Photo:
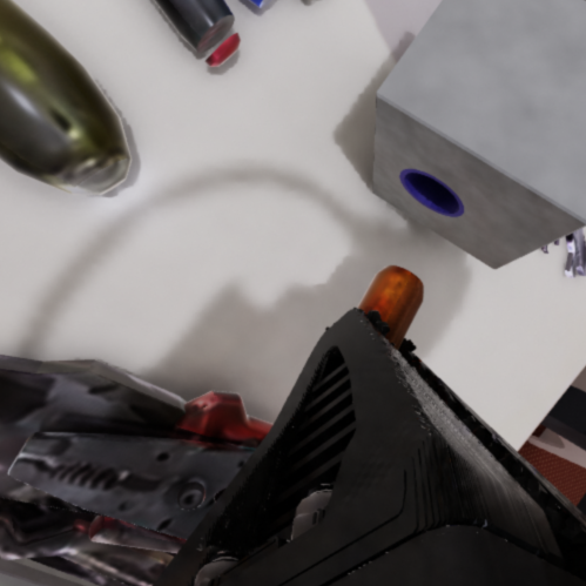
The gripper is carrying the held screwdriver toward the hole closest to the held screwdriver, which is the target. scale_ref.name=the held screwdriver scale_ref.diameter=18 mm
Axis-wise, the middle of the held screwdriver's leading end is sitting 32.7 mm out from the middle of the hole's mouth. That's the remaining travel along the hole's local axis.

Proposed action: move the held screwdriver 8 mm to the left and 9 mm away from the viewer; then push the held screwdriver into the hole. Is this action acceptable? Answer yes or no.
No. Tilt the held screwdriver's tail end 4° to the left and 14° away from the viewer, pivoting on its leading end. Then make that move, and slide it straight in.
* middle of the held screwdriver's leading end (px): (403, 278)
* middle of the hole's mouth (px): (431, 194)
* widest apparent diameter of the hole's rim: 64 px
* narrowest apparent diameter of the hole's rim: 25 px
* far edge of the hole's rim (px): (425, 204)
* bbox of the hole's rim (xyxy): [404, 172, 459, 213]
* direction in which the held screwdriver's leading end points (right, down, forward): [0.45, -0.81, 0.38]
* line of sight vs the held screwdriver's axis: 67°
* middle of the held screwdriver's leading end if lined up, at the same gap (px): (382, 269)
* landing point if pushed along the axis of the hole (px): (455, 197)
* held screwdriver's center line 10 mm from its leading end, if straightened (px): (387, 304)
